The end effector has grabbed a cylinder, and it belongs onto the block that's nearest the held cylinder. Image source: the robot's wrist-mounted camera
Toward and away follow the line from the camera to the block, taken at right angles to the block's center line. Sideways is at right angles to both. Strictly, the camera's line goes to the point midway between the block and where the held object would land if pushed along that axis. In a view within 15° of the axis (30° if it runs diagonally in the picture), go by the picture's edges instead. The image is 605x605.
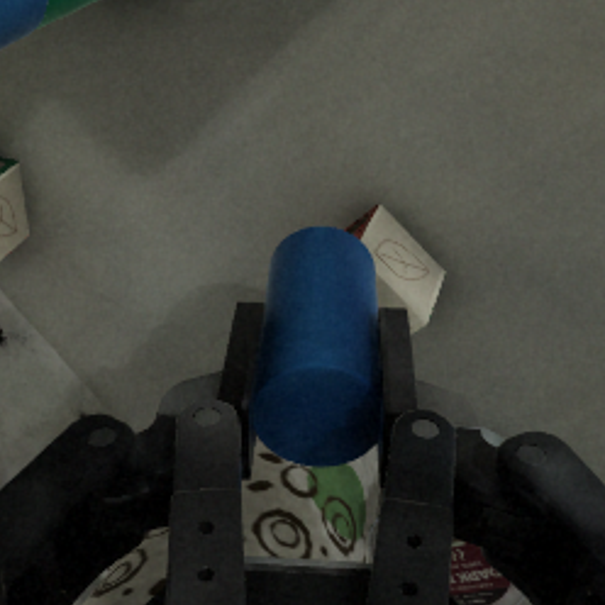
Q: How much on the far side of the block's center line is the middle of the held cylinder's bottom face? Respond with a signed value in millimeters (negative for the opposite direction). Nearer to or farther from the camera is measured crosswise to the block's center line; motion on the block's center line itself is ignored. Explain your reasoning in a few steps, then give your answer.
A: Leading end at (322, 271), block at (354, 312)
Gap along the axis ≈ 7.0 mm
Pushed straight on, it lands at (329, 258)
Its miss has a component of 36.3 px to the near side
Scale that way ≈ 2.84 px/mm
Offset = 36.3 / 2.84 = 12.8 mm
Answer: -12.8
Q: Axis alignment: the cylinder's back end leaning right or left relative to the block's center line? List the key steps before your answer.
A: Leading end at (322, 271)
50 mm back along its center line: (318, 389)
If it were straight, that would be at (258, 382)
The difference has a component of 56.5 px right
At about 4.43 px/mm, that's 56.5 / 4.43 = 12.8 mm
Its back end leans asin(12.8 / 50) = 15° that way, so its leading end points left
Answer: Right
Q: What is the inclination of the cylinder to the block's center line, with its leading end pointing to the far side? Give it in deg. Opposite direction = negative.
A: +6
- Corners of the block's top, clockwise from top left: (284, 300), (354, 248), (428, 324), (354, 371)
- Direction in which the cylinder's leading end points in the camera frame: [0.06, -0.51, 0.86]
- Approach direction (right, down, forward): [0.33, -0.48, 0.81]
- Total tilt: 16°
